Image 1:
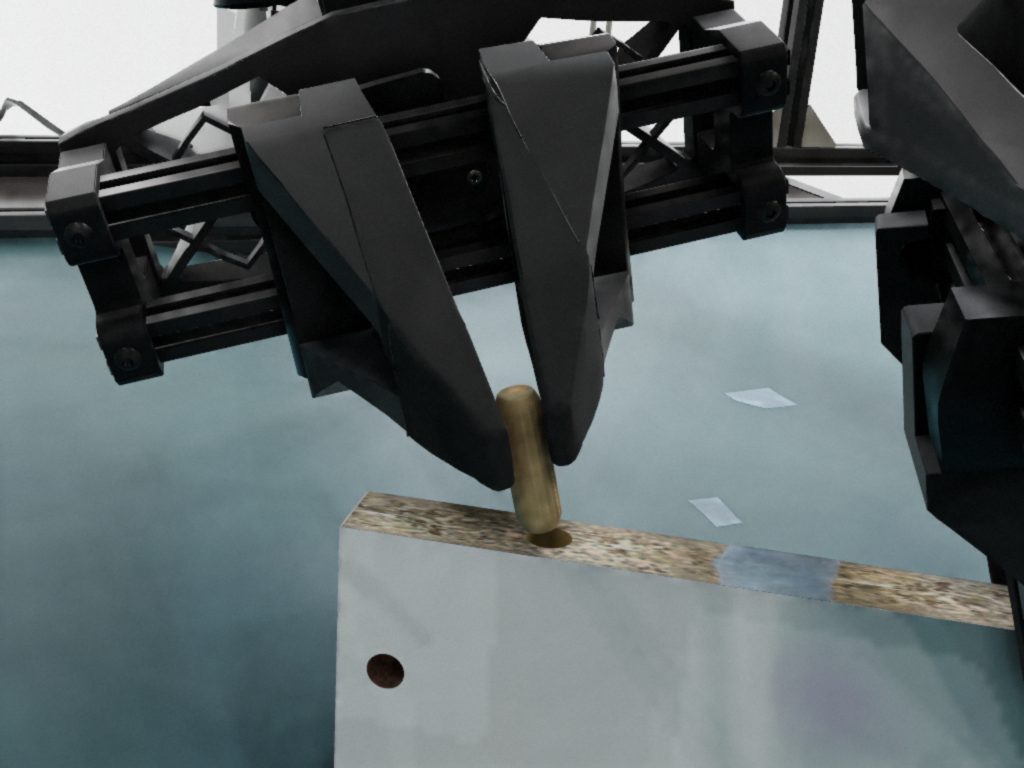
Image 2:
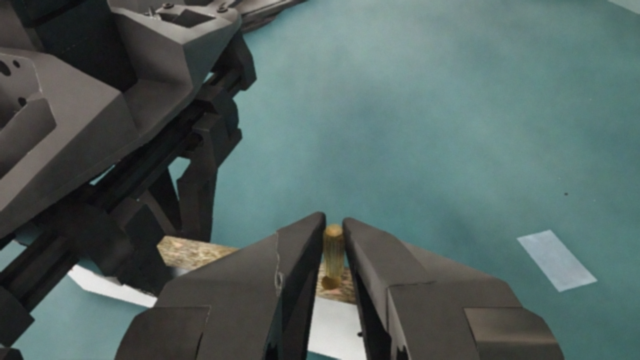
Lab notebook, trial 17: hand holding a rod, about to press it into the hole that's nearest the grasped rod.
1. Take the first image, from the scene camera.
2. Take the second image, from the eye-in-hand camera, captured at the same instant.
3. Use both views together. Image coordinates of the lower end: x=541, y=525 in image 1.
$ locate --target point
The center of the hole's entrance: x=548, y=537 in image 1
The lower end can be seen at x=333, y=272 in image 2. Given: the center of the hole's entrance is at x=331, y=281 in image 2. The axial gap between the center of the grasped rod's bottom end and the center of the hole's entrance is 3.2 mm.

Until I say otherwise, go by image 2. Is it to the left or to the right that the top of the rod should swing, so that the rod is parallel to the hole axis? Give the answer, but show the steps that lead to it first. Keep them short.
Lower end at x=333, y=272
20 mm back along its center line: x=334, y=238
If it were straight, that would be at x=319, y=239
The difference has a component of 13.4 px to the right
At about 2.8 px/mm, that's 13.4 / 2.8 = 4.8 mm
Its top leans asin(4.8 / 20) = 14° that way, so its lower end points to the left
Answer: Left

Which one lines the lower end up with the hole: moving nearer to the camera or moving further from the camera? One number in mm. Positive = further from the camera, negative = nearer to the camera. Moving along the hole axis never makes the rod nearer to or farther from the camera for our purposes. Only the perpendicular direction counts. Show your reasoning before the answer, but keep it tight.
Image 2: lower end at x=333, y=272, hole at x=331, y=281
Image 1: lower end at x=541, y=525, hole at x=548, y=537
Let g be the gap along the axis, d the offset away from image 2's camera, and s the offset to the right in image 2
s ≈ 2.3 mm
In image 2 it looks 2.8 mm out along the axis: 0.62 g + 0.78 d - 0.01 s = 2.8
In image 1 it looks 1.9 mm out along the axis: 0.89 g - 0.38 d - 0.24 s = 1.9
Solving: g = 3.2 mm, d = 1.1 mm
Answer: -1.1

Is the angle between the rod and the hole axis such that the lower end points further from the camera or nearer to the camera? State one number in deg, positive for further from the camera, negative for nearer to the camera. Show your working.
Lower end at x=333, y=272
20 mm back along its center line: x=334, y=238
If it were straight, that would be at x=319, y=239
The difference has a component of 3.9 px nearer to the camera
At about 2.04 px/mm, that's 3.9 / 2.04 = 1.9 mm
Its top leans asin(1.9 / 20) = 5° that way, so its lower end points further from the camera
Answer: 5
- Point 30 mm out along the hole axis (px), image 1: x=564, y=373
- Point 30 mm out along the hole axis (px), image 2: x=309, y=231
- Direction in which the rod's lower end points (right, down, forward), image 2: [0.01, 0.74, 0.67]
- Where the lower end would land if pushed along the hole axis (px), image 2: x=335, y=277
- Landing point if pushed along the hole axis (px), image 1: x=540, y=542

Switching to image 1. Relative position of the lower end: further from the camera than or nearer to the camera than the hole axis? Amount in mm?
Nearer, 2.1 mm

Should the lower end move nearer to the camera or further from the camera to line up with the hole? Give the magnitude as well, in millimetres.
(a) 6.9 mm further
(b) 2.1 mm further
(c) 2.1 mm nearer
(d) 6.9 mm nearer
b
